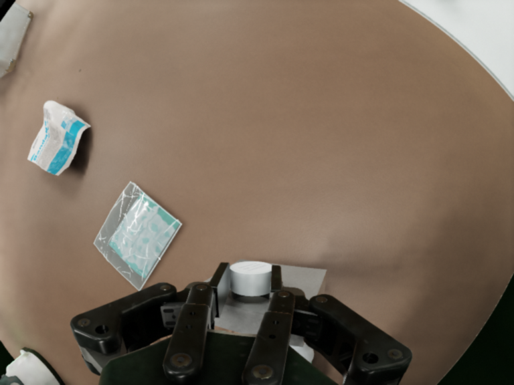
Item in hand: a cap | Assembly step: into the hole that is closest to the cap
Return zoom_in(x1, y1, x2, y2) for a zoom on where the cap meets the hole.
zoom_in(210, 220, 310, 320)
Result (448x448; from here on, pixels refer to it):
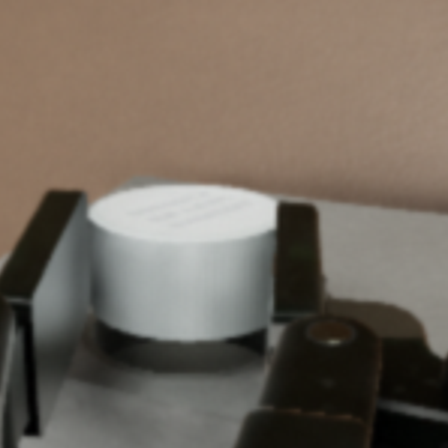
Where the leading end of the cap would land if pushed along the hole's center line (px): [188, 353]
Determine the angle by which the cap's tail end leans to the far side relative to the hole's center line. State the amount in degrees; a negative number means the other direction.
4
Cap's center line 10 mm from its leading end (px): [188, 243]
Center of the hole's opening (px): [186, 329]
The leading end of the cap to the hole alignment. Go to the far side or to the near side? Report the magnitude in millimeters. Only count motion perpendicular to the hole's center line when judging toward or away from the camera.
8.5 mm to the far side
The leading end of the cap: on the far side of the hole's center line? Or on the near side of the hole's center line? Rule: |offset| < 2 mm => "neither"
Near side
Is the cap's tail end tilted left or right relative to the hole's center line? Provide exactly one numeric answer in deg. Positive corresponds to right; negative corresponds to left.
0
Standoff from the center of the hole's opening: 8.9 mm
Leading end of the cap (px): [188, 303]
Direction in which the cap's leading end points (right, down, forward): [0.00, 1.00, -0.03]
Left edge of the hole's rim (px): [92, 328]
